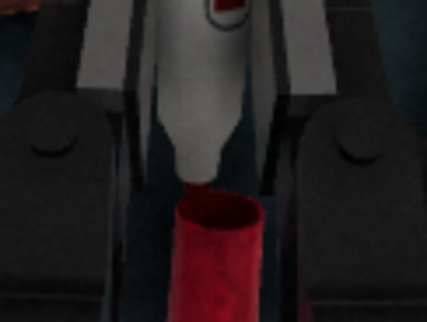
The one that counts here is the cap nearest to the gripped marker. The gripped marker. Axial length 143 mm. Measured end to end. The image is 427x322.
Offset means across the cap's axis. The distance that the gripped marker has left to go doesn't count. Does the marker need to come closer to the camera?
No.
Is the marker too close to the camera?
Yes.
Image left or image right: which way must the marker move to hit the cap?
Image right
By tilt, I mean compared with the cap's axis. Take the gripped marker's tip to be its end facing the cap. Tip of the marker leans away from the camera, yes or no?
Yes
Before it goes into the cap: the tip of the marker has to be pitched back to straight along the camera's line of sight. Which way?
Toward the lens
